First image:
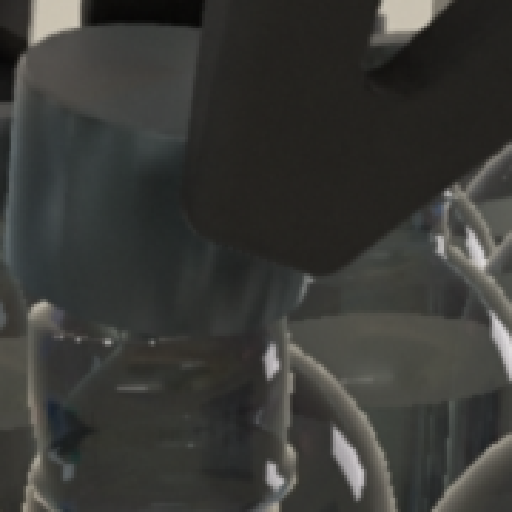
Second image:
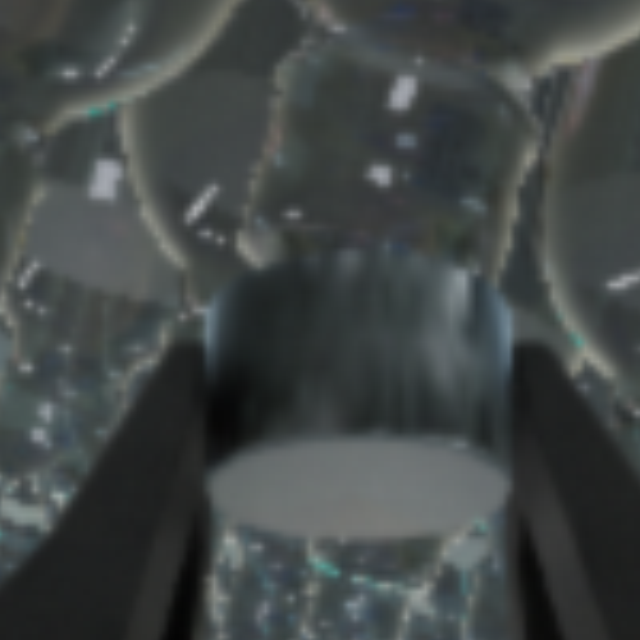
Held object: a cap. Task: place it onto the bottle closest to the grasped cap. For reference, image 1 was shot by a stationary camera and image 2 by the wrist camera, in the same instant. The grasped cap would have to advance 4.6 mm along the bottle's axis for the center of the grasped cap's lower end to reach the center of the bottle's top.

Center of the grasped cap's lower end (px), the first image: (155, 260)
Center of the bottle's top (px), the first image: (155, 307)
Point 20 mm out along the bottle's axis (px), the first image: (145, 82)
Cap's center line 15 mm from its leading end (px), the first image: (181, 97)
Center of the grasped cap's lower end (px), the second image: (356, 321)
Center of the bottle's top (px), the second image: (363, 275)
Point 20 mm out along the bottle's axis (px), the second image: (309, 476)
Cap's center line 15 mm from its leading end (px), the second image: (357, 473)
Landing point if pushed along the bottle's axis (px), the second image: (368, 276)
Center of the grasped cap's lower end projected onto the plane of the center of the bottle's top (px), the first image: (157, 309)
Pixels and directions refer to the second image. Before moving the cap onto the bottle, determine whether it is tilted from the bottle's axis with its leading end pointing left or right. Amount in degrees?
Left, 14 deg
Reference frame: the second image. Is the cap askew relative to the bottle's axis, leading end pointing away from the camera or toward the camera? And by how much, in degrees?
Away, 8 deg
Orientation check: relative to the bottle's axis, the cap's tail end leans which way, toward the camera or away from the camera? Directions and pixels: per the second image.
Toward
